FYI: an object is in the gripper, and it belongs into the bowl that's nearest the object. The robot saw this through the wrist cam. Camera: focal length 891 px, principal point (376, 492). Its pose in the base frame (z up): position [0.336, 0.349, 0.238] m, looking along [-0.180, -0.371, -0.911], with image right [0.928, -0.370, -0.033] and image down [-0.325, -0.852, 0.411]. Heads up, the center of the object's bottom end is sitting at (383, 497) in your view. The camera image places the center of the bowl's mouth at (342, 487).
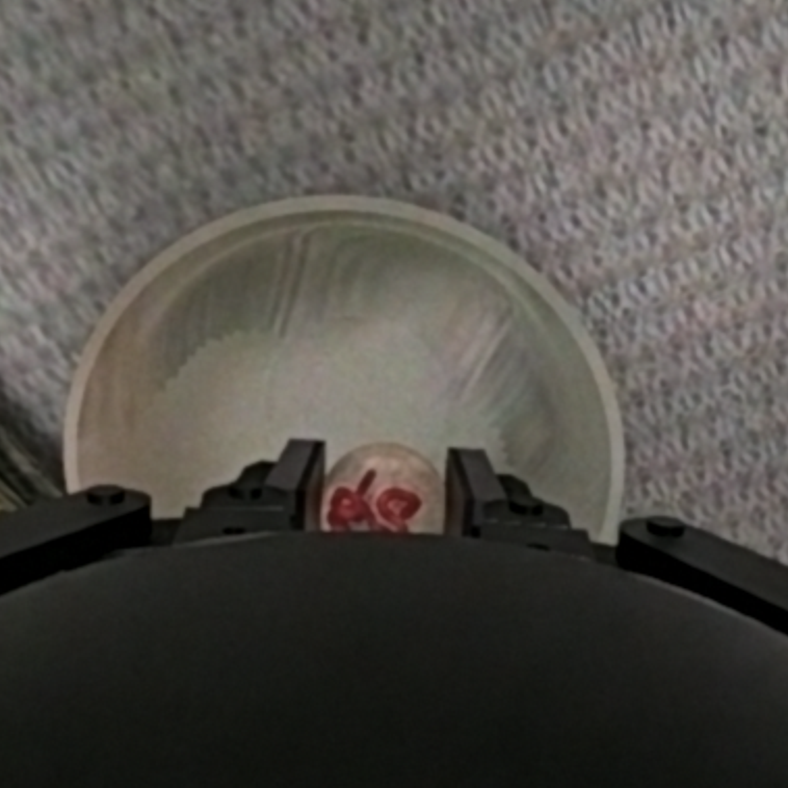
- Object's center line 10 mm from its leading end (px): (382, 516)
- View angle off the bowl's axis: 24°
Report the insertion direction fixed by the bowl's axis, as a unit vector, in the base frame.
[0.00, 0.00, -1.00]
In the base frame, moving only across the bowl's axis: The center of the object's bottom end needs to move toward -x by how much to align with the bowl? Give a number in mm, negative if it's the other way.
11
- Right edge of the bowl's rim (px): (604, 517)
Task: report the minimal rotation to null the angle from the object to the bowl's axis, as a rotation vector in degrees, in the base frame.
[3, -2, 0]
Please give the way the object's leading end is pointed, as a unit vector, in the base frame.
[-0.04, -0.06, -1.00]
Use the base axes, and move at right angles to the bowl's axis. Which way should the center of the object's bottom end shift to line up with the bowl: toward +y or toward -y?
-y
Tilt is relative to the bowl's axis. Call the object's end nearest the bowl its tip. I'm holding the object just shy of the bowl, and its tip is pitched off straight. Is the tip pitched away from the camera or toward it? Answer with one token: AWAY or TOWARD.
AWAY
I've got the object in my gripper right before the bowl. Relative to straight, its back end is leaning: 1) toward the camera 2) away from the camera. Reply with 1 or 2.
1
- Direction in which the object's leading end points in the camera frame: [0.02, -0.35, 0.94]
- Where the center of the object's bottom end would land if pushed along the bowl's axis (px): (385, 466)
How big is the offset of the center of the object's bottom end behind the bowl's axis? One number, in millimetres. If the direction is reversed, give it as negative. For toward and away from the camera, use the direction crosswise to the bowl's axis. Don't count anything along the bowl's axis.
-6
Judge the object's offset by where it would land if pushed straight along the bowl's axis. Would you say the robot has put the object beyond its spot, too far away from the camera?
No
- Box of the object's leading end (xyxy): [323, 440, 443, 551]
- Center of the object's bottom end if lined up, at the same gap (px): (336, 519)
